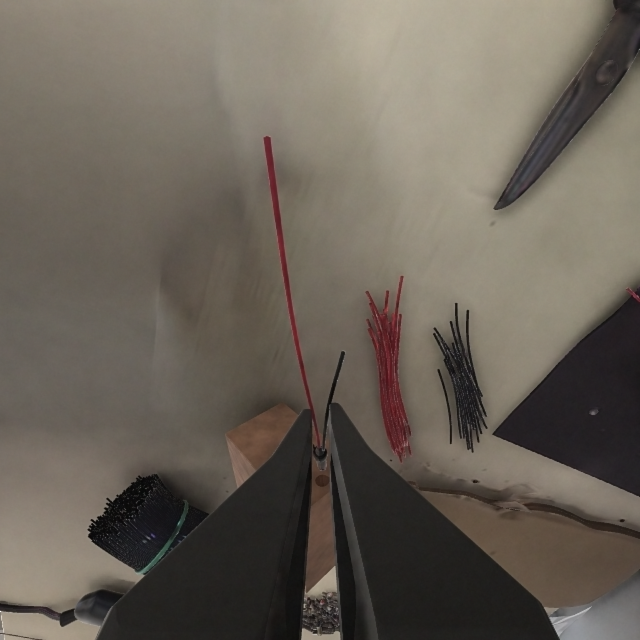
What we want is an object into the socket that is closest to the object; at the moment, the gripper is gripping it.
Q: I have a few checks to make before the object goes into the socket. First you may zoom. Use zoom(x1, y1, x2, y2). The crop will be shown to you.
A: zoom(240, 410, 390, 560)
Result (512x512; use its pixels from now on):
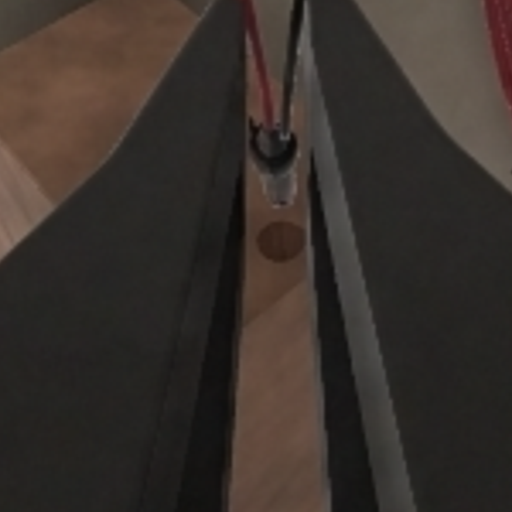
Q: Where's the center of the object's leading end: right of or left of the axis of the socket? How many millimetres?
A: 0.1 mm right
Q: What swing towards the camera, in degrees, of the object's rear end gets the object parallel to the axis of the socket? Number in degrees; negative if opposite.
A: -19
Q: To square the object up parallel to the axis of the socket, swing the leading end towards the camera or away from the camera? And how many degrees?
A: 19° towards
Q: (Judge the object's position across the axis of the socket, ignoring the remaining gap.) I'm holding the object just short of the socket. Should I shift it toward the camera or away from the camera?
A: I should shift it away from the camera.
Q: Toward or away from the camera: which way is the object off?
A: Toward the camera
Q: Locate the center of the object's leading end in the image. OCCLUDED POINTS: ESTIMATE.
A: (280, 195)
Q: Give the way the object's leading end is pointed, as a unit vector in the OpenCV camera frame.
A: [0.06, 0.71, 0.70]
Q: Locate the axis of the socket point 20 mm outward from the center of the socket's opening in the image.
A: (275, 130)
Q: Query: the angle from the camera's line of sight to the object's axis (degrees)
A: 22
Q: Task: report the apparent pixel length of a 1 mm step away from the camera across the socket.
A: 6.3
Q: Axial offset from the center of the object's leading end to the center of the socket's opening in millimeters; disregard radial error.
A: 18.7 mm
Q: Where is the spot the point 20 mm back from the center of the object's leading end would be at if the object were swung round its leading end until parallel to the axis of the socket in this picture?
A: (270, 68)
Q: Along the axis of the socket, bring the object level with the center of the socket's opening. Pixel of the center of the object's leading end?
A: (288, 300)
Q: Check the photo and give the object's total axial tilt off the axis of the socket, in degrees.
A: 19
